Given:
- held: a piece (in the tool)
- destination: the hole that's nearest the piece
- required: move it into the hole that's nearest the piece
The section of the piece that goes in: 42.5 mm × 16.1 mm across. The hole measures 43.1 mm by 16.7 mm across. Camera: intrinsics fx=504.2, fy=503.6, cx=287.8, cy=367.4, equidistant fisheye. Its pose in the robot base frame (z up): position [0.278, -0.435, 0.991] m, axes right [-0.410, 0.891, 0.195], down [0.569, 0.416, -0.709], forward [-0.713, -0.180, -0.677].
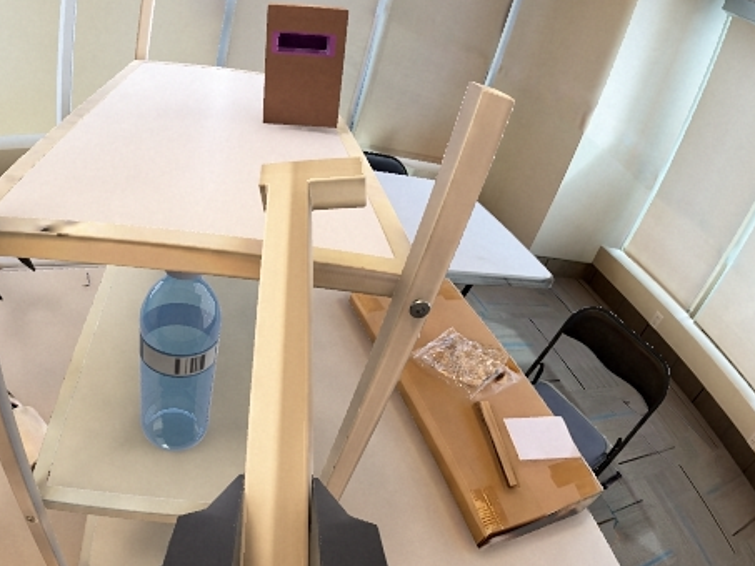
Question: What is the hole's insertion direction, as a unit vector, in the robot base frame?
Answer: [-0.91, -0.42, 0.00]
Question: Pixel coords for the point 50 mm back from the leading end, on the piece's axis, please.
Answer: [314, 253]
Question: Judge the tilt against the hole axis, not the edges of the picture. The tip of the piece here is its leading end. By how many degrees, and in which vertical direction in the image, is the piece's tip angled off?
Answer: 13° up
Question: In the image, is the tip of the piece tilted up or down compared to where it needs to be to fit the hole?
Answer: up
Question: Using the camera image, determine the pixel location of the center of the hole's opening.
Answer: [303, 43]
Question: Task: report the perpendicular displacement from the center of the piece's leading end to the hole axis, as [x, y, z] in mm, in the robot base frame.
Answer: [1.0, -2.2, 27.2]
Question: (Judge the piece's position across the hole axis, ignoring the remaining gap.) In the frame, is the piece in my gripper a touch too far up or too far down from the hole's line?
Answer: down
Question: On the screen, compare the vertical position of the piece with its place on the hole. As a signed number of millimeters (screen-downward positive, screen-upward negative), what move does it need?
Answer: -27.2 mm
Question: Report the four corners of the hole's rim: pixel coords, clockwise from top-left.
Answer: [278, 32], [330, 36], [328, 54], [277, 51]
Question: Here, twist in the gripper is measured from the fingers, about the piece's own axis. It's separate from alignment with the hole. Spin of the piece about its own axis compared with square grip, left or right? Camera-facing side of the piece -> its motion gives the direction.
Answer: Left
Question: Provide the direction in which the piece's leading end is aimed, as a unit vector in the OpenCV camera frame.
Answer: [0.02, -0.83, 0.55]
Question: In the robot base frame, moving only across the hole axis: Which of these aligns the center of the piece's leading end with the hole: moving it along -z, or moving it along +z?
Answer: +z
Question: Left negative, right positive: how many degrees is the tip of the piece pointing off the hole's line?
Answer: 2°
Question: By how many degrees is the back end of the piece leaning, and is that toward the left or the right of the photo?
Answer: 2°, toward the left.
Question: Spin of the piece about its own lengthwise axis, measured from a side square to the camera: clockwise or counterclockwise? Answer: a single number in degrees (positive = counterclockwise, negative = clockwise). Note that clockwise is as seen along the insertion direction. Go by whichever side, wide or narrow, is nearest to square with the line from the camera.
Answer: 4
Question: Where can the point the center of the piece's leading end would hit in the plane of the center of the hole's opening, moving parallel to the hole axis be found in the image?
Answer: [300, 73]
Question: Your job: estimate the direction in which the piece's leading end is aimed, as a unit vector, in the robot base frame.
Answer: [-0.88, -0.42, 0.22]
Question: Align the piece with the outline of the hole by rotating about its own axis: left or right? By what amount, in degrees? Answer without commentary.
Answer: Right, 10°
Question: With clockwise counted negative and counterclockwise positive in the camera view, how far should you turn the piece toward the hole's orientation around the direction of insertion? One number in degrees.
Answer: -10°
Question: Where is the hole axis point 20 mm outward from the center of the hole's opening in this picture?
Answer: [304, 46]
